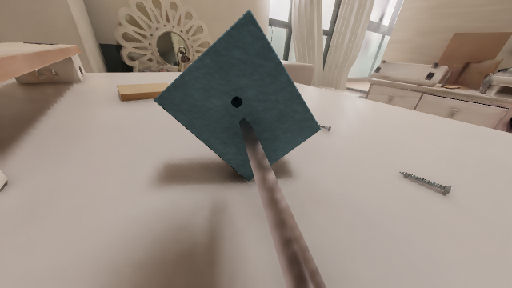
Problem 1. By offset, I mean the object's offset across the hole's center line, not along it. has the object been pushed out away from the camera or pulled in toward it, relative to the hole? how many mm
pushed out away from the camera, 5 mm
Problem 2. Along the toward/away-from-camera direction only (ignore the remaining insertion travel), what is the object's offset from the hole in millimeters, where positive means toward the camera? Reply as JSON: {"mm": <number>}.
{"mm": -5}
